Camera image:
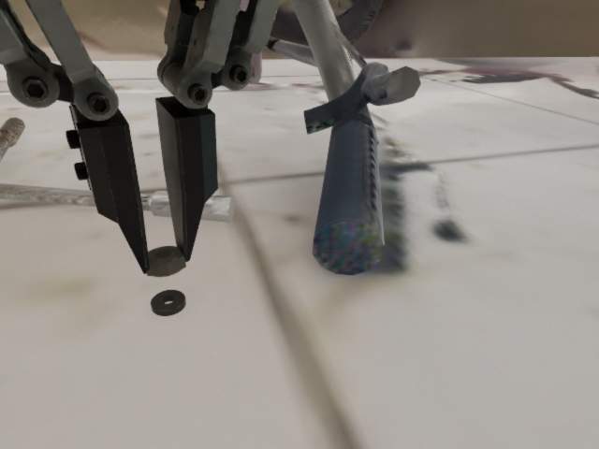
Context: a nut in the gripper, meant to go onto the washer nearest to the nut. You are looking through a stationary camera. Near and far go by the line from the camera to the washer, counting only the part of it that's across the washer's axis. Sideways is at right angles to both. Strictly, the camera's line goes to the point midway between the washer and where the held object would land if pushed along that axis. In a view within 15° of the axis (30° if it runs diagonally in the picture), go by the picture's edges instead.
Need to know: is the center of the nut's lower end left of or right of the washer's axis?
right

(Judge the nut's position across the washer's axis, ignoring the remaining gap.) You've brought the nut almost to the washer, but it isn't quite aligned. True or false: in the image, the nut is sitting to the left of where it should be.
False

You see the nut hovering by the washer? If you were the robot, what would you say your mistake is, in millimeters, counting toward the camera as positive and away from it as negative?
-2.9 mm

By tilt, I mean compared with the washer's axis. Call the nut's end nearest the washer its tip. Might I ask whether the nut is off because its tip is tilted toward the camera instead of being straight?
Yes

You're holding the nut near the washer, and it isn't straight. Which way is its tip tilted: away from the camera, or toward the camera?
toward

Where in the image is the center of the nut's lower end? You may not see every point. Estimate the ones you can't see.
[165, 268]

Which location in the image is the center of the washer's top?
[168, 299]

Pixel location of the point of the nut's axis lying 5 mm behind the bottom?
[163, 256]

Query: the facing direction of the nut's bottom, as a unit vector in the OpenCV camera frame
[0.04, 0.92, 0.38]

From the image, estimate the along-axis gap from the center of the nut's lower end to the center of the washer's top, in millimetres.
12.4 mm

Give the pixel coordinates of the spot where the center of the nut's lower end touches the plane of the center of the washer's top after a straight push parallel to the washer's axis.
[169, 294]

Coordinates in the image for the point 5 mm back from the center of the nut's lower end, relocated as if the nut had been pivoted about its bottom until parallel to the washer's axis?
[164, 257]
